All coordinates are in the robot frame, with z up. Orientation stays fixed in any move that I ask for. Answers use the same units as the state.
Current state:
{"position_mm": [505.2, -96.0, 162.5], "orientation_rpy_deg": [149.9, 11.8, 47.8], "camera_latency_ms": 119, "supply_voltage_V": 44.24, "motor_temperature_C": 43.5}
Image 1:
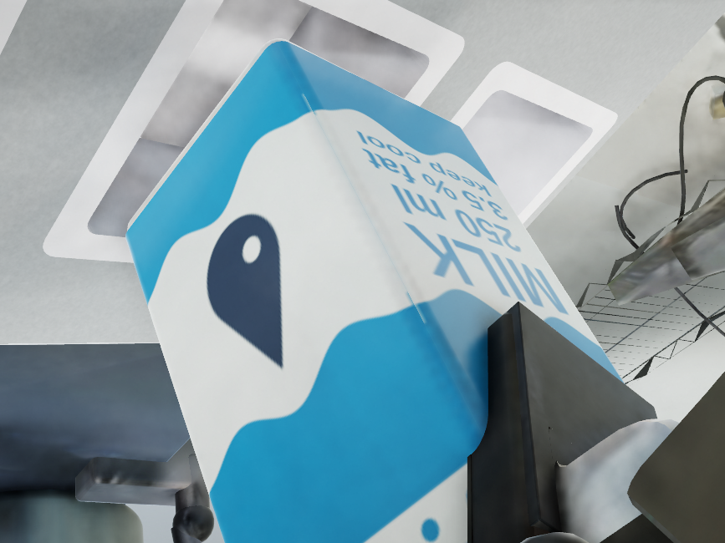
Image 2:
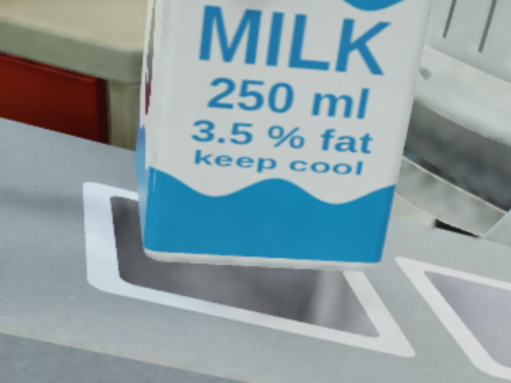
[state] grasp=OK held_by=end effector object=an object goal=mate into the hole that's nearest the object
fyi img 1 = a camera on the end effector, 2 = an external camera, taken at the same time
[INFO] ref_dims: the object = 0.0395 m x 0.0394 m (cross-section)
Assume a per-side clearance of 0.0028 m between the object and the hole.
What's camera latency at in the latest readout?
119 ms
